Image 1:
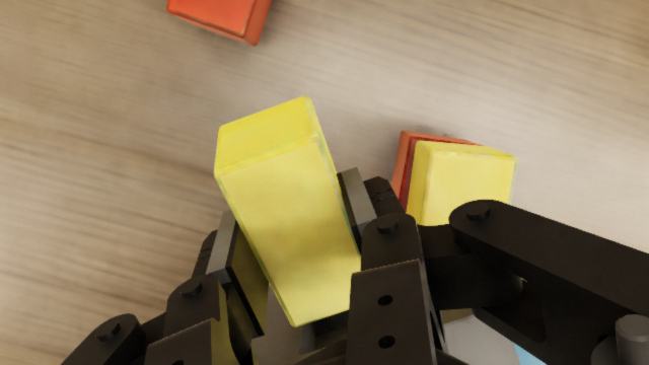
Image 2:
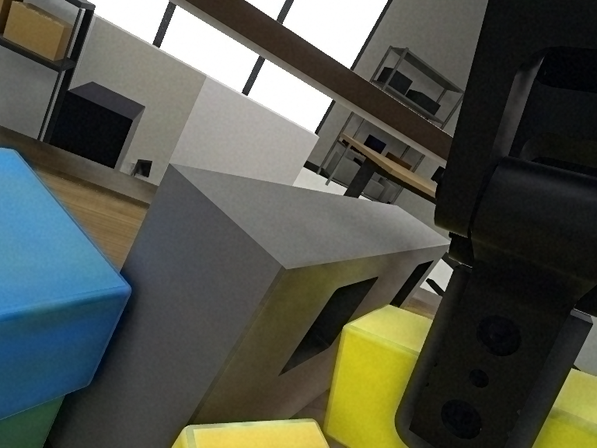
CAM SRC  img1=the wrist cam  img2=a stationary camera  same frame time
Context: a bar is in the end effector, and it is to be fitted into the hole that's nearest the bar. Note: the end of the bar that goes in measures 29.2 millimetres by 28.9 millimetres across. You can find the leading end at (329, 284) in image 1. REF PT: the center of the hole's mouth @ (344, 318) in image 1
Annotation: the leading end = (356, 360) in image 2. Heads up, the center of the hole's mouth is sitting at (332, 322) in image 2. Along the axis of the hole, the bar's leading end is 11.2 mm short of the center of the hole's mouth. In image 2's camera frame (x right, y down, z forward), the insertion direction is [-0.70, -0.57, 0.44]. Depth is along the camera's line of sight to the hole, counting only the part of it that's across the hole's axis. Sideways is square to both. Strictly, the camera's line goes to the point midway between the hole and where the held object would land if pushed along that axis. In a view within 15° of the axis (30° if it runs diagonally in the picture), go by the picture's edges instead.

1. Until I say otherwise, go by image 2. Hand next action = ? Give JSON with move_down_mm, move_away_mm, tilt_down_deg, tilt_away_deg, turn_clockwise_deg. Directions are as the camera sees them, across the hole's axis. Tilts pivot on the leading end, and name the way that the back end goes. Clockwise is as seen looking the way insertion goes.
{"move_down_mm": -3.3, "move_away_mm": -3.0, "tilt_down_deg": 19, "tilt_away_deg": 13, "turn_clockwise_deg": 2}
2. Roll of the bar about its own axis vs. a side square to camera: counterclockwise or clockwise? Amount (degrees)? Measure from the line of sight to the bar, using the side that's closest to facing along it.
Counterclockwise, 26.4 degrees
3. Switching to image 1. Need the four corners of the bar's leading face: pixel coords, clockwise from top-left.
(286, 270), (362, 244), (380, 301), (293, 330)
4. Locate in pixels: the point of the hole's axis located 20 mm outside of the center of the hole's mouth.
(323, 264)
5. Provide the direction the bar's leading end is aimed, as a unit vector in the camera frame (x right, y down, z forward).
[0.30, 0.80, 0.52]
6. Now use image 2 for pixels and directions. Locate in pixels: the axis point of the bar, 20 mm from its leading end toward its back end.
(427, 393)
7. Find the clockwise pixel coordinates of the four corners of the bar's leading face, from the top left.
(340, 323), (385, 302), (367, 389), (319, 432)
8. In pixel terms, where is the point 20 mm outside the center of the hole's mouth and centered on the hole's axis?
(388, 374)
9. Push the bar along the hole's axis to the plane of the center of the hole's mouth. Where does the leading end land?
(326, 332)
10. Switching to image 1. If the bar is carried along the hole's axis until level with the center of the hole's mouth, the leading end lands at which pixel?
(341, 313)
